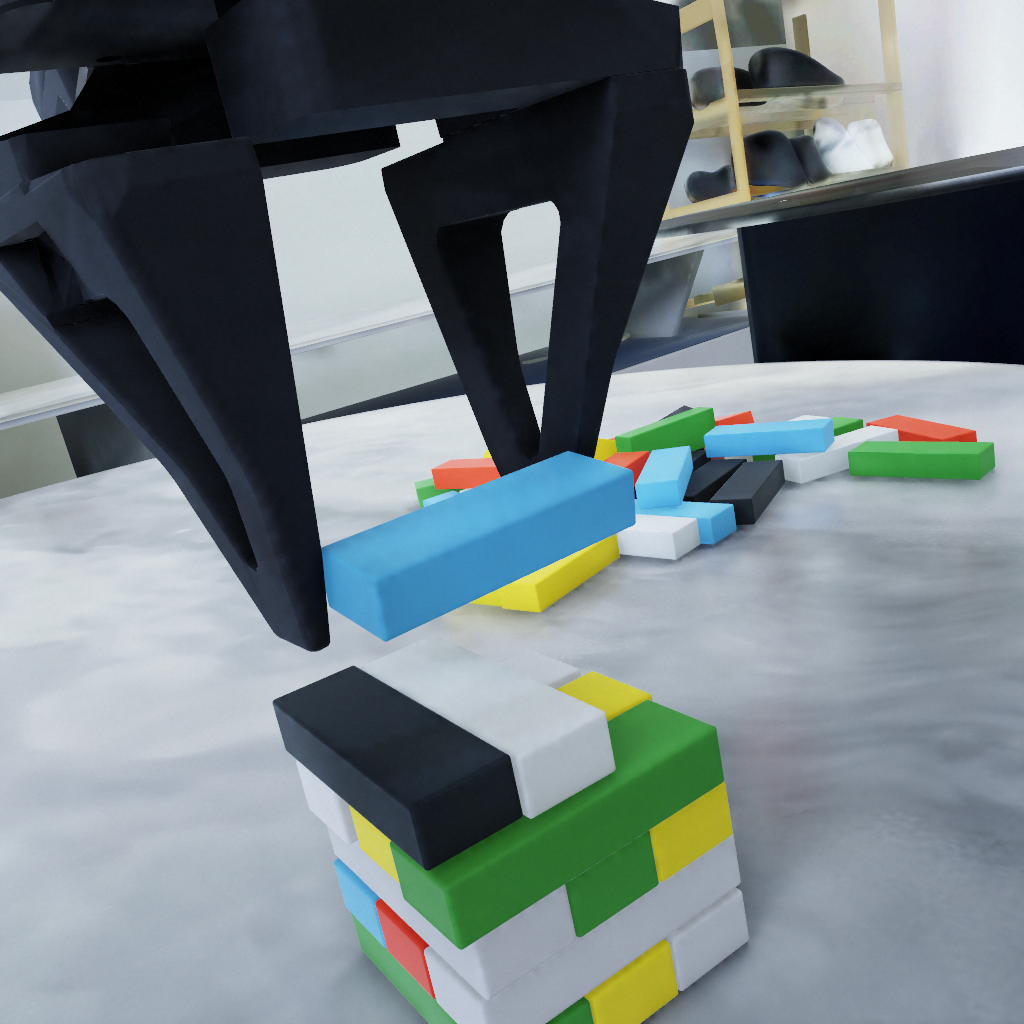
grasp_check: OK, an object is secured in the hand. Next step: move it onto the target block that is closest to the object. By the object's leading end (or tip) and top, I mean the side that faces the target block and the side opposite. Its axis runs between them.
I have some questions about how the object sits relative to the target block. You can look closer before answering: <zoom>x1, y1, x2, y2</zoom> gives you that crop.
<zoom>290, 500, 730, 940</zoom>
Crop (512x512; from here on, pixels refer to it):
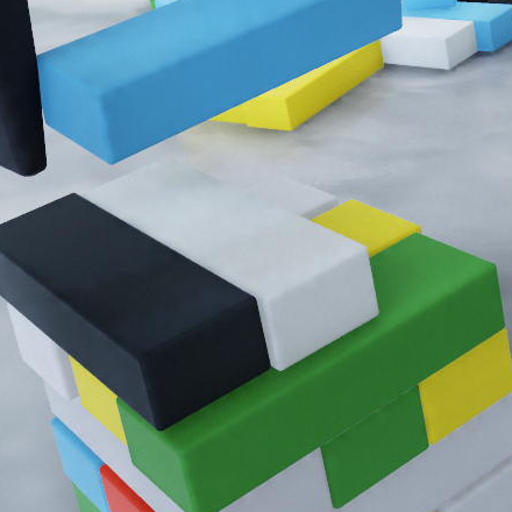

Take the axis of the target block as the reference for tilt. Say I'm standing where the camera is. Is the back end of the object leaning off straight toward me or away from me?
Toward

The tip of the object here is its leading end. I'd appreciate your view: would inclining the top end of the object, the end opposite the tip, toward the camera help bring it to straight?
No

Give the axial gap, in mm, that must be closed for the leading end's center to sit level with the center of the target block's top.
29 mm

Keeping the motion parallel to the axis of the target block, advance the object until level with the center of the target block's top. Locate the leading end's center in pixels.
x=272, y=258

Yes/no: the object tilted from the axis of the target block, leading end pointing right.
no

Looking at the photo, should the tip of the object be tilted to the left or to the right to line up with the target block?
To the right.

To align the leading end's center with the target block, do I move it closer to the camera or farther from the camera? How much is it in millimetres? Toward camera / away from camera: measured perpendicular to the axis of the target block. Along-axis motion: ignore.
3 mm farther

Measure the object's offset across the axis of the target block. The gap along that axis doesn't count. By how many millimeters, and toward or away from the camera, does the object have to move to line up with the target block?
3 mm away from the camera.

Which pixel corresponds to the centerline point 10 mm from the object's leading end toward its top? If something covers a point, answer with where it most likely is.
x=225, y=8

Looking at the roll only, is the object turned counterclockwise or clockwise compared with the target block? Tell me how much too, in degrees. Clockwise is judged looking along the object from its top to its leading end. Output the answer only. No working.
3° counterclockwise

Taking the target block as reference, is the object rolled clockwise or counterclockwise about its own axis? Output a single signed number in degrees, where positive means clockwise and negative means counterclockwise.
-3

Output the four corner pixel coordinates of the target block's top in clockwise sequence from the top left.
x=250, y=248, x=351, y=196, x=424, y=224, x=319, y=282

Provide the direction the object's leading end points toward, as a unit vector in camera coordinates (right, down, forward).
[0.10, 0.91, 0.39]

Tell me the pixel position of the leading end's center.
x=233, y=74

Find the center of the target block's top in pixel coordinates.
x=336, y=236
